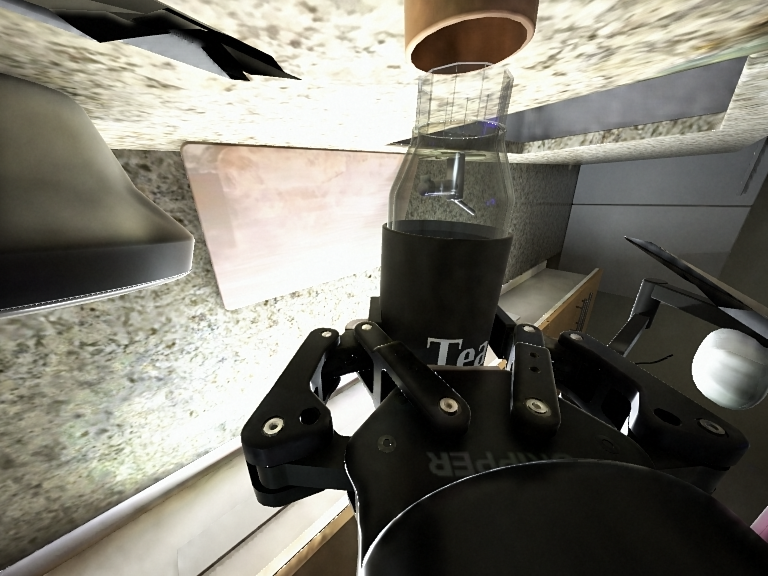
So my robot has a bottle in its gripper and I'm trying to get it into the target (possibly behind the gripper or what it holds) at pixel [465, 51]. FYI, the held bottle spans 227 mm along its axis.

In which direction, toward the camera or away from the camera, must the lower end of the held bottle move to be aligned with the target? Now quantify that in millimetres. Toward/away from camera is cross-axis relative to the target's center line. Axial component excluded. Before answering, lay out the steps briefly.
Leading end at [463, 83], target at [465, 51]
Gap along the axis ≈ 6.1 mm
Pushed straight in, it lands at [464, 65]
Its miss has a component of 14.2 px away from the camera
Scale that way ≈ 1.08 px/mm
Offset = 14.2 / 1.08 = 13.1 mm
Final answer: Toward, 13.1 mm
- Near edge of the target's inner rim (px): [467, 19]
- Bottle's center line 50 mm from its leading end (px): [448, 202]
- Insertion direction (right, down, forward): [-0.05, -0.93, -0.37]
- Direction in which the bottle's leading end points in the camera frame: [0.04, -0.93, -0.38]
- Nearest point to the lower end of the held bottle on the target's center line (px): [464, 71]
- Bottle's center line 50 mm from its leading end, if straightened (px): [457, 202]
